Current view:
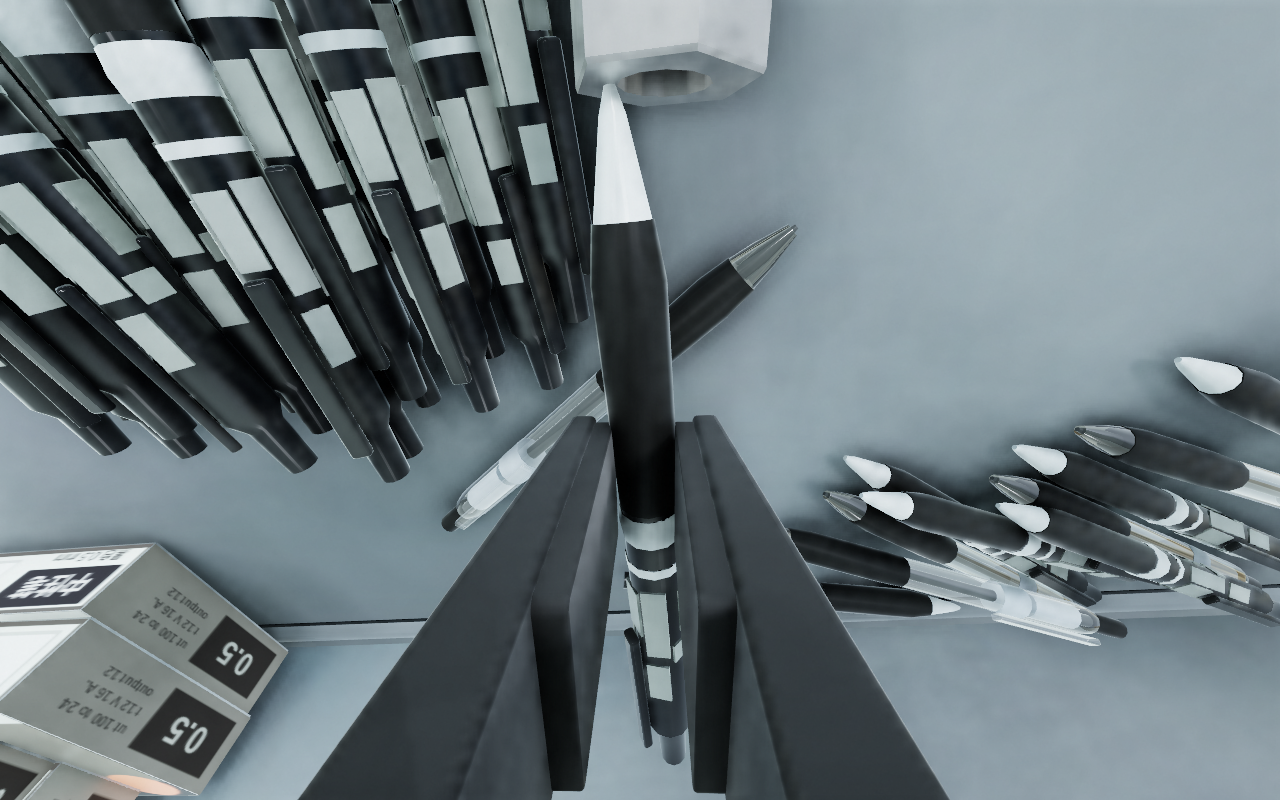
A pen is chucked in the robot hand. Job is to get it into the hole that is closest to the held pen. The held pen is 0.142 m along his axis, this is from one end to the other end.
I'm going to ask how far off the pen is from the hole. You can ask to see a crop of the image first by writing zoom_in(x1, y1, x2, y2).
zoom_in(410, 0, 820, 410)
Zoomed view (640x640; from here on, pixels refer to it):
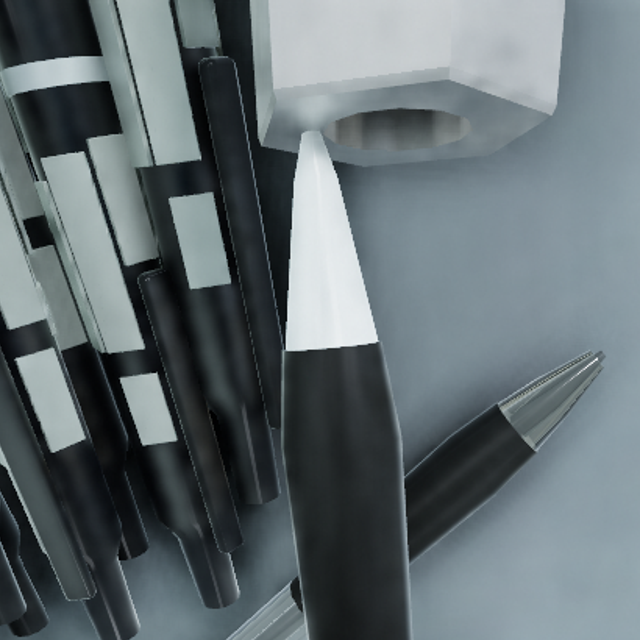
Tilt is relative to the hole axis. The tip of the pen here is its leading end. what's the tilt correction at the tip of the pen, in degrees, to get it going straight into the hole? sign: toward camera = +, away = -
-2°
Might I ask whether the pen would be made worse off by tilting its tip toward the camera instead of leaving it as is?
Yes
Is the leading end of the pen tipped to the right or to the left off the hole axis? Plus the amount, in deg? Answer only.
4 degrees left
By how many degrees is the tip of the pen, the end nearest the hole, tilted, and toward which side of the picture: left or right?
4° to the left
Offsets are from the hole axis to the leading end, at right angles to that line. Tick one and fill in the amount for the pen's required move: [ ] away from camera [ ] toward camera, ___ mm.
Away from camera, 2.7 mm
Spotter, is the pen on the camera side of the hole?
Yes
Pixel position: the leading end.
[311, 133]
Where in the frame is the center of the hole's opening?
[397, 131]
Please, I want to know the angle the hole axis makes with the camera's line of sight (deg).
77
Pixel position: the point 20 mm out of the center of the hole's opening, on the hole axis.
[396, 396]
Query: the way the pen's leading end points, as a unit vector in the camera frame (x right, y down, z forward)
[-0.09, -0.90, -0.42]
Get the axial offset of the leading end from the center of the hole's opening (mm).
0.6
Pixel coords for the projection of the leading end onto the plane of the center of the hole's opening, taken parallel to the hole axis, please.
[310, 123]
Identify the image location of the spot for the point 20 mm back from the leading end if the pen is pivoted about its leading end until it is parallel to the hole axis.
[321, 408]
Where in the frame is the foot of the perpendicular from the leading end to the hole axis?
[397, 141]
